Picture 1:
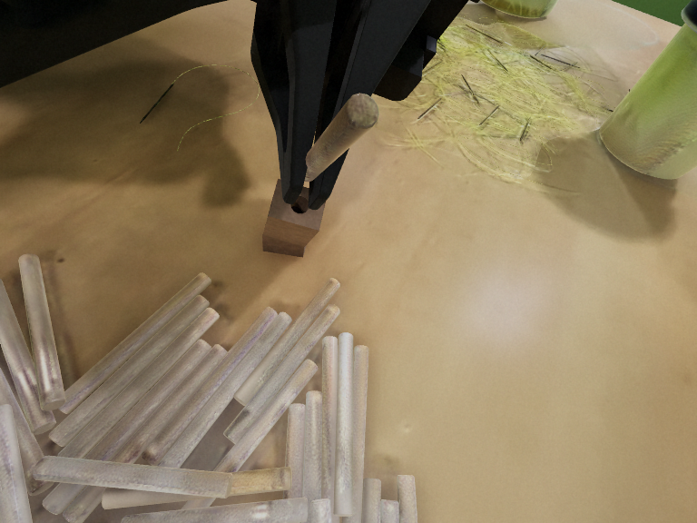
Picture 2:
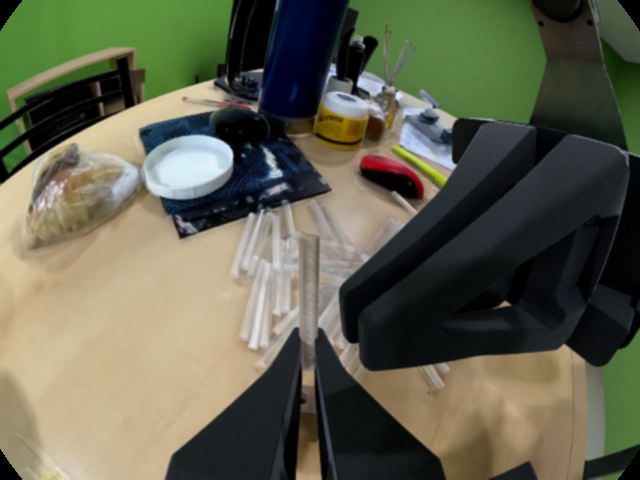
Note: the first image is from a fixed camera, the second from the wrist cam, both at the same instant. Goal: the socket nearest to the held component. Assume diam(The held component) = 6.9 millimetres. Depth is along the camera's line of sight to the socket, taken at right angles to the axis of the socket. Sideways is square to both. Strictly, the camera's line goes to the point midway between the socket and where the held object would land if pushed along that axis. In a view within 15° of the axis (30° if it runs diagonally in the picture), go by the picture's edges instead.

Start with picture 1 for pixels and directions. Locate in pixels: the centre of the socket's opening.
(299, 204)

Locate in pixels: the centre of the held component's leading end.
(306, 171)

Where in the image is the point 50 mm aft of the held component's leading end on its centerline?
(357, 117)

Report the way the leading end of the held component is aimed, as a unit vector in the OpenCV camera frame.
[-0.32, -0.02, 0.95]

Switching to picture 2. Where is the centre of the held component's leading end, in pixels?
(308, 366)

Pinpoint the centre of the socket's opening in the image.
(300, 398)

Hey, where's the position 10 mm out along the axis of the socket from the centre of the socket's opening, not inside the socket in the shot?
(300, 386)

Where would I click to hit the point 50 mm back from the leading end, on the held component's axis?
(309, 246)

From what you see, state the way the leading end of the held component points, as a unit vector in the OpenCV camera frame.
[-0.02, 0.97, 0.24]

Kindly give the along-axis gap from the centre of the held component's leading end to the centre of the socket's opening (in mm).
28.3 mm

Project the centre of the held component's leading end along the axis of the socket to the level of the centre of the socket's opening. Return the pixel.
(305, 401)

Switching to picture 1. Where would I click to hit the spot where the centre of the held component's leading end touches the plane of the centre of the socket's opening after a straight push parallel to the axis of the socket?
(294, 198)

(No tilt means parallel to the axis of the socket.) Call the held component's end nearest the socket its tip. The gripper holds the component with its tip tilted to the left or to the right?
The tip is tilted to the left.

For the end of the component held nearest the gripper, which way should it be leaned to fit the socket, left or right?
left

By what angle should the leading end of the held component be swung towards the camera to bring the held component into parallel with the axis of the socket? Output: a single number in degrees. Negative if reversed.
8

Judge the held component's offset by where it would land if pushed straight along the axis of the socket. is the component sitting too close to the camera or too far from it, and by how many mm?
too far from the camera, 1.2 mm

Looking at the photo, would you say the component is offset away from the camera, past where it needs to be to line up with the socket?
Yes

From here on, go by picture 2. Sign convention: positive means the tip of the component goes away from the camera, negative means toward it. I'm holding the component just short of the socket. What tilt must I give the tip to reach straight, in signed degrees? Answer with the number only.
9

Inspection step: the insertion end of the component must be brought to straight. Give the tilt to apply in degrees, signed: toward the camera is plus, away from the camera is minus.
-9°

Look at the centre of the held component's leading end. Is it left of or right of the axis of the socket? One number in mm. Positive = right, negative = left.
2.8

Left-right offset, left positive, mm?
-2.8 mm
